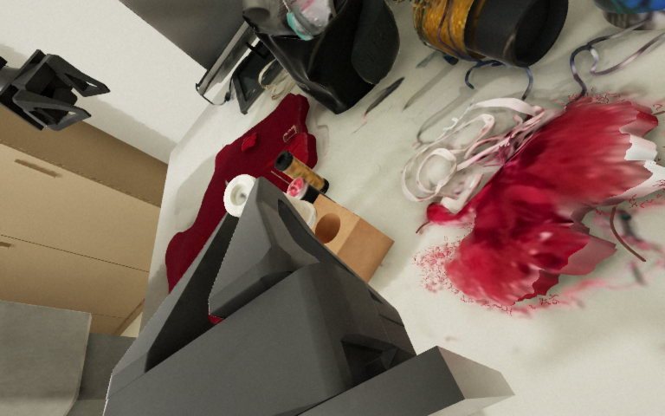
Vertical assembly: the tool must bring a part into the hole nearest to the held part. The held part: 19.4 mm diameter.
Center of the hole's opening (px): [327, 227]
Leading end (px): [304, 217]
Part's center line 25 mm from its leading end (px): [281, 209]
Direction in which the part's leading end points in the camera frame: [0.42, 0.21, 0.88]
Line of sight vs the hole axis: 48°
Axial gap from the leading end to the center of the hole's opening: 23.3 mm
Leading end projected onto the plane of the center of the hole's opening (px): [328, 230]
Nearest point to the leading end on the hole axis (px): [303, 214]
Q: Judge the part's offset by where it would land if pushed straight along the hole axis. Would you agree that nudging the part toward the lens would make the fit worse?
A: Yes
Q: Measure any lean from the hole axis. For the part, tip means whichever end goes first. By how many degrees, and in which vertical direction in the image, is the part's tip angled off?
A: 6° up
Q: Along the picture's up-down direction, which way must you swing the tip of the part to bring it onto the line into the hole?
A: Downward
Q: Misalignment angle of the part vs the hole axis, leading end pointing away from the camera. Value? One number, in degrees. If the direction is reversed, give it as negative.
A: 21
